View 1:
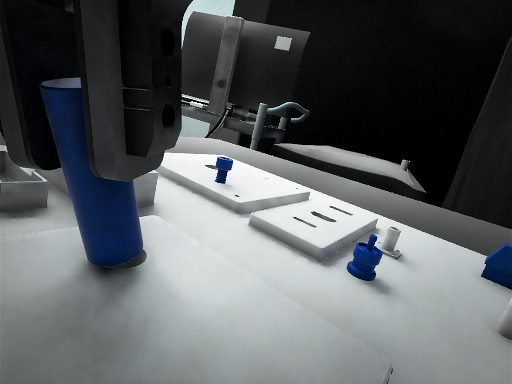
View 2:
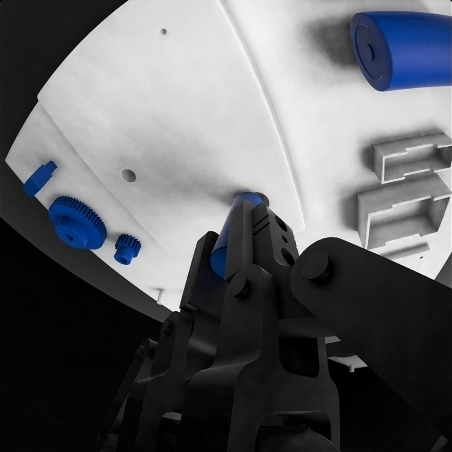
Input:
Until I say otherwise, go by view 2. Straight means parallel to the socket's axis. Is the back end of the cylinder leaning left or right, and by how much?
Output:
Left, 5°
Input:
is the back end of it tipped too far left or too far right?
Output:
left
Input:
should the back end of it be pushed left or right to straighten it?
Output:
right
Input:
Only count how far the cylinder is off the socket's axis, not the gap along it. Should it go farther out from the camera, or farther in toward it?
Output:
Farther out from the camera, 1.8 mm.
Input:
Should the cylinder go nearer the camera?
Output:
No
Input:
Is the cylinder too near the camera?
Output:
Yes
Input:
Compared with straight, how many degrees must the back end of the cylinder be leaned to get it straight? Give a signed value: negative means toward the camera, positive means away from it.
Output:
+17°
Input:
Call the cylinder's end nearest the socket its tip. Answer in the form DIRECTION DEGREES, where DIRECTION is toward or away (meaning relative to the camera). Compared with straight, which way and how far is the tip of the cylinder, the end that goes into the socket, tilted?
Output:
away 17
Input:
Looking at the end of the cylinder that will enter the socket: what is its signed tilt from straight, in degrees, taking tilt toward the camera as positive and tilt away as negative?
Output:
-17°
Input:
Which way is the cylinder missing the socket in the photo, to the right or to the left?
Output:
It's missing it to the left.
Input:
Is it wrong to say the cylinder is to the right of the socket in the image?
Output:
Yes
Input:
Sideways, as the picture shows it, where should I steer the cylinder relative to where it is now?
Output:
Further right
